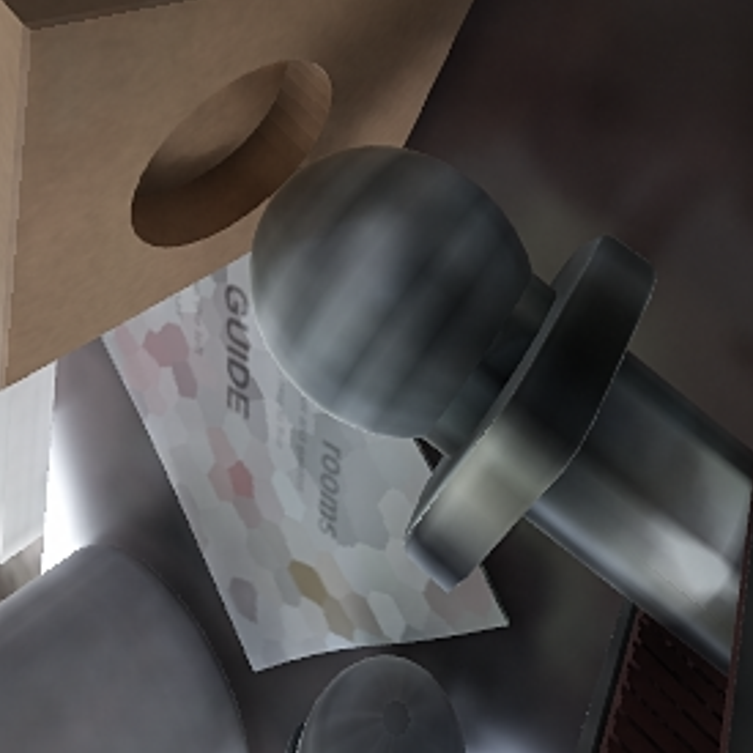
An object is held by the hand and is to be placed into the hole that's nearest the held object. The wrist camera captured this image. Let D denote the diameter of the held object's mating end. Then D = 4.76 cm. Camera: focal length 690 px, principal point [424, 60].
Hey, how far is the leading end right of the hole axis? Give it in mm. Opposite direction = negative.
0.6

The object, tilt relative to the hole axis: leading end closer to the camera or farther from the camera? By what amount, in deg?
7° closer

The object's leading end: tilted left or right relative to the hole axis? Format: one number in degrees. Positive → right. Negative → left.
-7

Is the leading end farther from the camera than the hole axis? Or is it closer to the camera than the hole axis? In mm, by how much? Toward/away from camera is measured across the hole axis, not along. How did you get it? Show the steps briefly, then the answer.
Leading end at [282, 194], hole at [241, 156]
Gap along the axis ≈ 9.1 mm
Pushed straight in, it lands at [256, 168]
Its miss has a component of 19.2 px farther from the camera
Scale that way ≈ 2.11 px/mm
Offset = 19.2 / 2.11 = 9.1 mm
Answer: 9.1 mm farther
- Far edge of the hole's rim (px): [275, 191]
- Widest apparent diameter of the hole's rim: 249 px
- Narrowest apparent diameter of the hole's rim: 115 px
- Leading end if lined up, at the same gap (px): [268, 183]
